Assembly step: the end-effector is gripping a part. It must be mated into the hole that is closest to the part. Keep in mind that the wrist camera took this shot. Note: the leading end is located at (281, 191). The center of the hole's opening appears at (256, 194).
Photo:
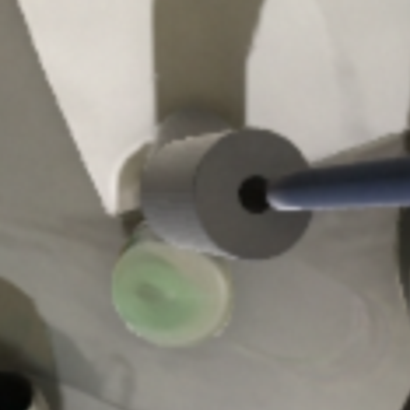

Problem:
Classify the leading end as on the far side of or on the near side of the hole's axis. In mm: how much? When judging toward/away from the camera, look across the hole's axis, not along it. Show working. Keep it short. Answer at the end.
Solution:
Leading end at (281, 191), hole at (256, 194)
Gap along the axis ≈ 20.3 mm
Pushed straight in, it lands at (248, 191)
Its miss has a component of 7.7 px to the near side
Scale that way ≈ 3.75 px/mm
Offset = 7.7 / 3.75 = 2.1 mm
Final answer: Near side, 2.1 mm
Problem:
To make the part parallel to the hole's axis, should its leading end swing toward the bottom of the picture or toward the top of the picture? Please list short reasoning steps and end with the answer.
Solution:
Leading end at (281, 191)
50 mm back along its center line: (398, 181)
If it were straight, that would be at (395, 190)
The difference has a component of 9.8 px toward the top of the picture
At about 5.7 px/mm, that's 9.8 / 5.7 = 1.7 mm
Its rear end leans asin(1.7 / 50) = 2° that way, so its leading end points toward the bottom of the picture
Final answer: Up
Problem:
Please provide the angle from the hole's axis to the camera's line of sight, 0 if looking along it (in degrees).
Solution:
22 degrees
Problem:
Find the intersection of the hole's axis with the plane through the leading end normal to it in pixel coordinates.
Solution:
(289, 194)
